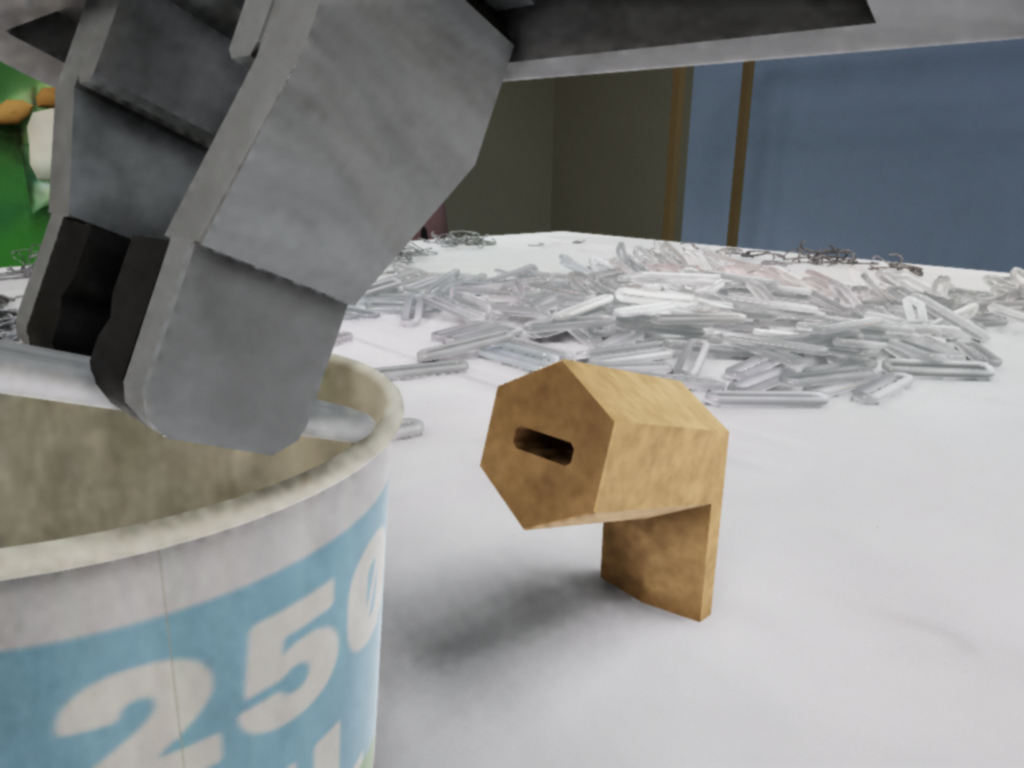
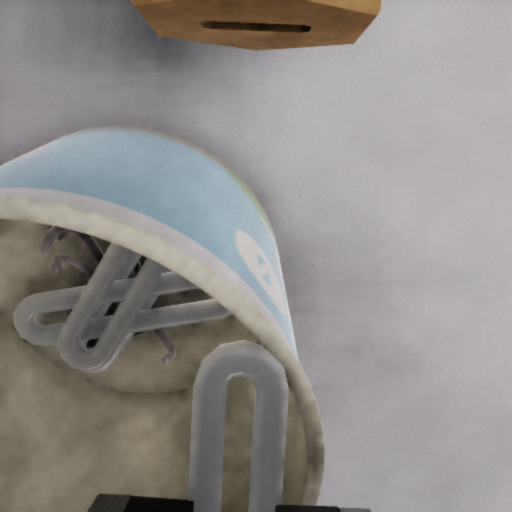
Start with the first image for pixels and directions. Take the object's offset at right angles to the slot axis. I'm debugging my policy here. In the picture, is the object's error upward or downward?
Upward
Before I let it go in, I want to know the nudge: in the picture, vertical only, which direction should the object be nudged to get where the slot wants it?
Down
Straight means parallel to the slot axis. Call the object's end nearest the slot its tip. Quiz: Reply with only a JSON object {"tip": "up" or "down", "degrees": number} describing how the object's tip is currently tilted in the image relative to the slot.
{"tip": "down", "degrees": 5}
